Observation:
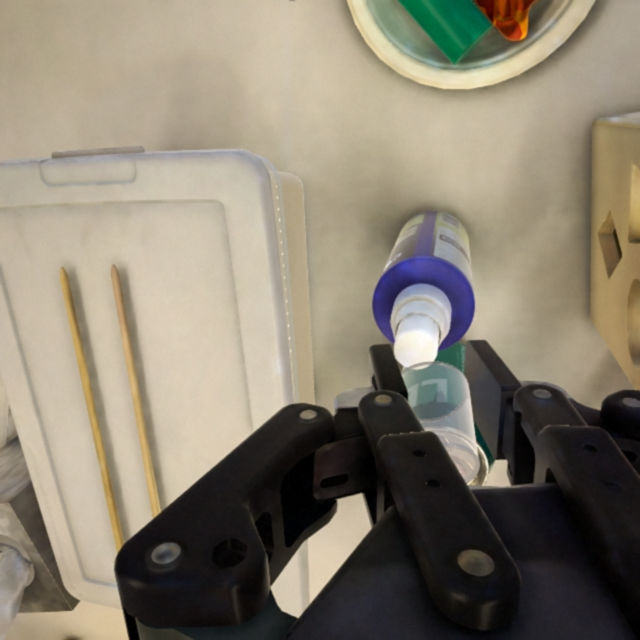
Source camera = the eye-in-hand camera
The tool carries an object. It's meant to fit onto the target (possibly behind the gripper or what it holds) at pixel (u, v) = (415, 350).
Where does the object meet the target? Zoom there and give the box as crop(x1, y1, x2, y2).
crop(320, 250, 540, 470)
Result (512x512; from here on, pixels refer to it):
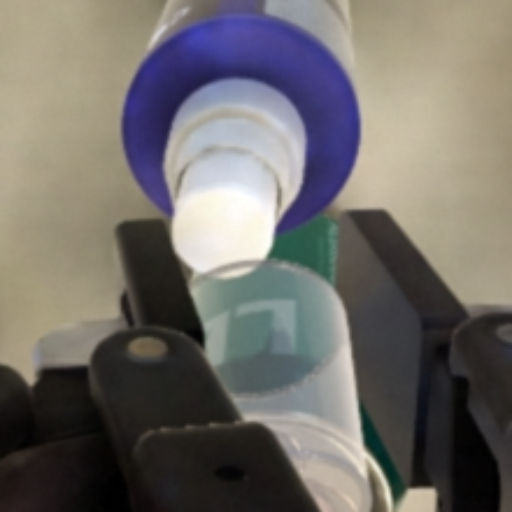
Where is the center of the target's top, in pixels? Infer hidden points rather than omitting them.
[221, 234]
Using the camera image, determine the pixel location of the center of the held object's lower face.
[251, 330]
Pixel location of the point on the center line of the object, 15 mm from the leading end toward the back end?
[269, 408]
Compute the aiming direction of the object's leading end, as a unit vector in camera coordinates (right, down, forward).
[0.02, -0.56, 0.83]
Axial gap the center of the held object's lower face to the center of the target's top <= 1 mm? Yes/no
No
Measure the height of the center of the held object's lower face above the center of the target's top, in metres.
0.043 m
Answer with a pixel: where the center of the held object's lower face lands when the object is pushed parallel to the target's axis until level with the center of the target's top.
[263, 208]
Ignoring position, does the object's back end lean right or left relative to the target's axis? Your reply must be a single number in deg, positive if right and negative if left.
12
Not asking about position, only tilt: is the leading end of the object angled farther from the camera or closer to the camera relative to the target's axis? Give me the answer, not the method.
Closer
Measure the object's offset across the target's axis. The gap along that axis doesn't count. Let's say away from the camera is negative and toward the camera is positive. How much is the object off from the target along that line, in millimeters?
+6 mm
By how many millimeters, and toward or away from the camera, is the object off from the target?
6 mm toward the camera.
